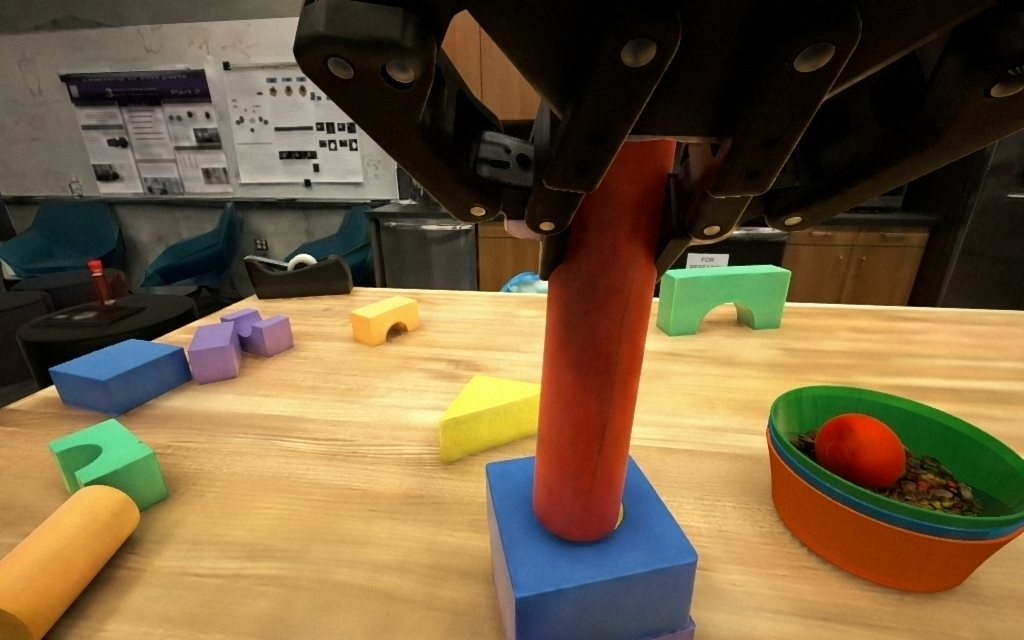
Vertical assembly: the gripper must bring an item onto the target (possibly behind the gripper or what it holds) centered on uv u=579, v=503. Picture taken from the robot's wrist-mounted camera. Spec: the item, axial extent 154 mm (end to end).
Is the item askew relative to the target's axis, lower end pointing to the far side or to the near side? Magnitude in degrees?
Far side, 1°

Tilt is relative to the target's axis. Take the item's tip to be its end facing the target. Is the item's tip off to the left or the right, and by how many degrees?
The left, 3°

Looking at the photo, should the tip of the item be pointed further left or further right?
It should be pointed further right.

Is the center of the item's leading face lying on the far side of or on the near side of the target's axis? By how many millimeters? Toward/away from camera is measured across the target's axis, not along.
Near side, 5.8 mm
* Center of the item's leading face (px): (575, 507)
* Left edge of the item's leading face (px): (532, 500)
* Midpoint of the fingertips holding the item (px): (596, 259)
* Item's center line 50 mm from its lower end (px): (586, 411)
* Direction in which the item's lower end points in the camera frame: [-0.04, 0.92, 0.39]
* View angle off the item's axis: 45°
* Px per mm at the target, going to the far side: 1.6
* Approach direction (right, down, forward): [0.02, 0.93, 0.36]
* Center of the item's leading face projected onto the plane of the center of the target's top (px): (574, 512)
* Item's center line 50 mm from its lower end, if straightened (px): (579, 408)
